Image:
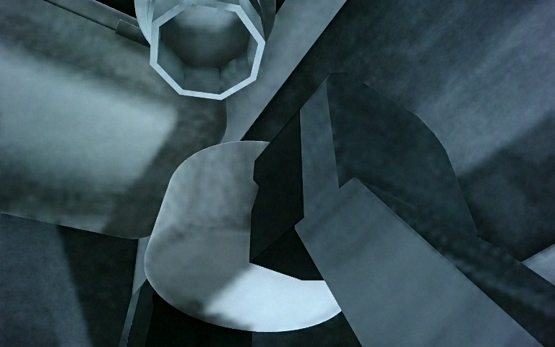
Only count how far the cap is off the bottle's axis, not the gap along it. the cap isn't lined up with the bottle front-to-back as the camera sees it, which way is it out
back, away from the camera
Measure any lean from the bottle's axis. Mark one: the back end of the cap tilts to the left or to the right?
left
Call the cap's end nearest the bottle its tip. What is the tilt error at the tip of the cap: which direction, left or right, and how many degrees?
Right, 11°
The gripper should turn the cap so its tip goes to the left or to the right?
So the tip goes to the left.
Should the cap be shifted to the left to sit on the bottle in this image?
Yes
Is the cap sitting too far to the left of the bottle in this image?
No
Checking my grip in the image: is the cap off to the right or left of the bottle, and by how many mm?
Right, 7.5 mm
